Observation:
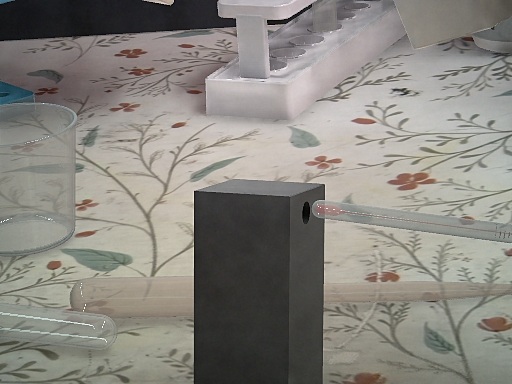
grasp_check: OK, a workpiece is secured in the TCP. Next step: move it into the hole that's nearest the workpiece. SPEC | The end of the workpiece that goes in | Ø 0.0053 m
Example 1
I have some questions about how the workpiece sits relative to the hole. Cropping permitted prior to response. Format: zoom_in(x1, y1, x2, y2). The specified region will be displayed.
zoom_in(290, 120, 440, 270)
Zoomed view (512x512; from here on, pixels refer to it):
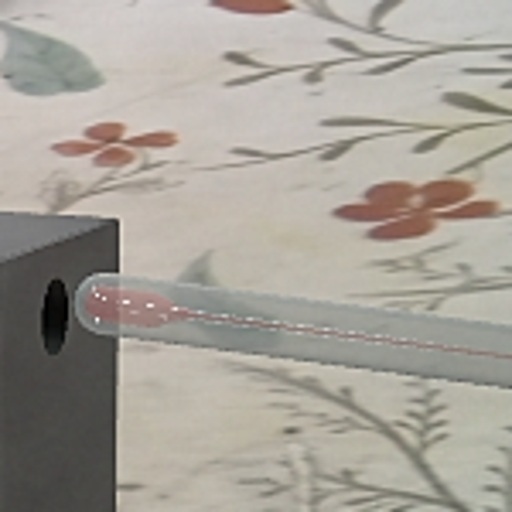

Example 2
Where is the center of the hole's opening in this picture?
(55, 316)

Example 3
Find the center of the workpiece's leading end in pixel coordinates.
(75, 300)

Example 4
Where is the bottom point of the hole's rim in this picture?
(52, 356)

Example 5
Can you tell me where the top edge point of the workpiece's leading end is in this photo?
(79, 272)

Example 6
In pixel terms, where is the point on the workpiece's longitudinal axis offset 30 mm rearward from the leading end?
(416, 344)

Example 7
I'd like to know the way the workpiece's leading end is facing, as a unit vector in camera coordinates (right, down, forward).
[-0.94, -0.12, 0.32]

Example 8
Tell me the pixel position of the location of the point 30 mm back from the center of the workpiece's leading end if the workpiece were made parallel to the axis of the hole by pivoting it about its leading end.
(414, 320)

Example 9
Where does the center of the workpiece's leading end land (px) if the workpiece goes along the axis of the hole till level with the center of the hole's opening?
(37, 297)

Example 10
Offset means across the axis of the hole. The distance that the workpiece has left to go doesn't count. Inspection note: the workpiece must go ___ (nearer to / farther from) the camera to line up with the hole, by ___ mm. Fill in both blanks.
Farther from, 4.8 mm

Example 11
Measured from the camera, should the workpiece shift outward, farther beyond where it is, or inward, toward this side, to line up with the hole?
Outward

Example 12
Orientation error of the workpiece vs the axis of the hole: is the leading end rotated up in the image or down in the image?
Up

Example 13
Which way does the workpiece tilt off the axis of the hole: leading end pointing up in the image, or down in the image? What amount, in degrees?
Up, 3.8°

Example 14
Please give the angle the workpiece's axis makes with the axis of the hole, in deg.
4.4°
